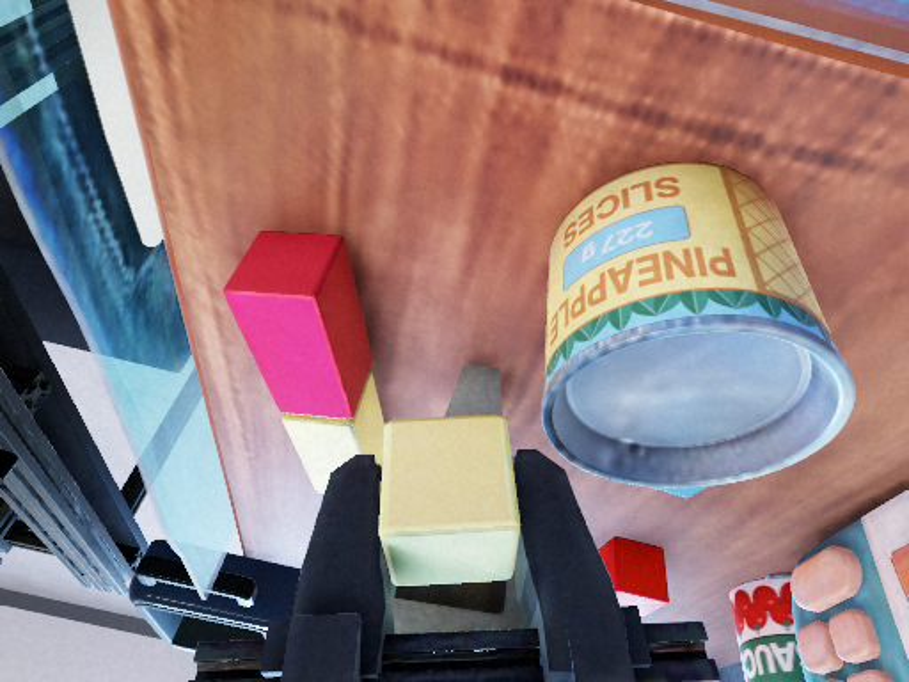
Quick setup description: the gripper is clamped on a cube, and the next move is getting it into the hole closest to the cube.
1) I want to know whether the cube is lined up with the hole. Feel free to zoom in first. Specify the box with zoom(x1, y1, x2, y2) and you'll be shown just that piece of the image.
zoom(280, 332, 630, 682)
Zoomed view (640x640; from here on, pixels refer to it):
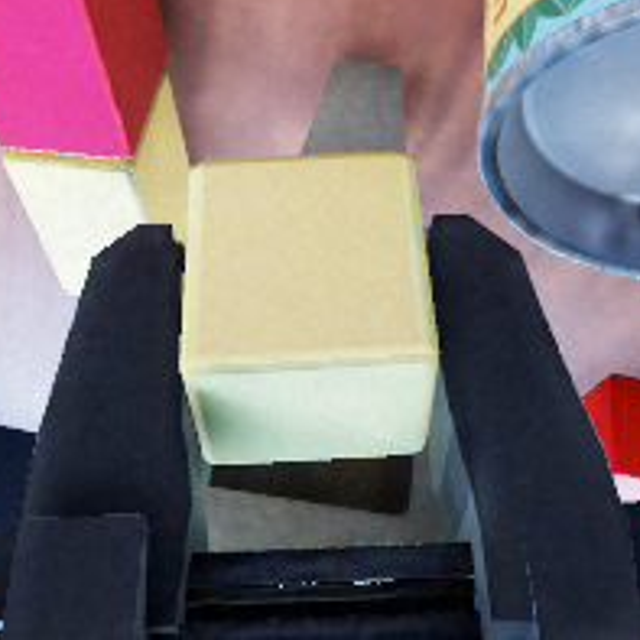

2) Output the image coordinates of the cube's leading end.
(310, 357)

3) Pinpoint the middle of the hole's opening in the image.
(313, 391)

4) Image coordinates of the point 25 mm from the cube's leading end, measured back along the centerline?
(304, 267)

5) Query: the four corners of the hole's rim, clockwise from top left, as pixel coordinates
(233, 283), (427, 309), (408, 518), (186, 482)

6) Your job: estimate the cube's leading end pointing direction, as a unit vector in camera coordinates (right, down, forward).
[0.02, 0.69, 0.72]

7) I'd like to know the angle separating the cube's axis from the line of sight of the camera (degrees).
25°

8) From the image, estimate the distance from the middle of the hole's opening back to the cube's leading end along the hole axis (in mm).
23.3 mm

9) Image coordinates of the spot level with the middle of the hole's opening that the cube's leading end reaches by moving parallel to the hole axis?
(317, 419)

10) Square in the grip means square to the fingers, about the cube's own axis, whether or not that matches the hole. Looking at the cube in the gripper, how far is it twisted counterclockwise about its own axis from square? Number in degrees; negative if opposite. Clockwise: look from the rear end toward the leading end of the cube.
1

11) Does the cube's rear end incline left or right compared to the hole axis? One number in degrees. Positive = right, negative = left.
1

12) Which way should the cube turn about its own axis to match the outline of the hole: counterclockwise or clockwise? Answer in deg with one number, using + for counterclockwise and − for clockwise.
-12

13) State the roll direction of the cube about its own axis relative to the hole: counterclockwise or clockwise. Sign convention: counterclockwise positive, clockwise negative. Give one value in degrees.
12

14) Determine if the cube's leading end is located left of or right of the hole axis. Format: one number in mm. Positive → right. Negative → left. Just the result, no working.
0.1

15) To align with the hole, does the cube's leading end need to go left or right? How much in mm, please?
left, 0.1 mm

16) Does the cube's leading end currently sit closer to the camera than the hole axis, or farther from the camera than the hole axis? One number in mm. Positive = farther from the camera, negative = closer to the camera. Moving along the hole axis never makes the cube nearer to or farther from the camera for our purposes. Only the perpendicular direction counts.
-4.6

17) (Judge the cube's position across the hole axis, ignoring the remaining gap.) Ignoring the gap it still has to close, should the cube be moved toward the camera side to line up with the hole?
No
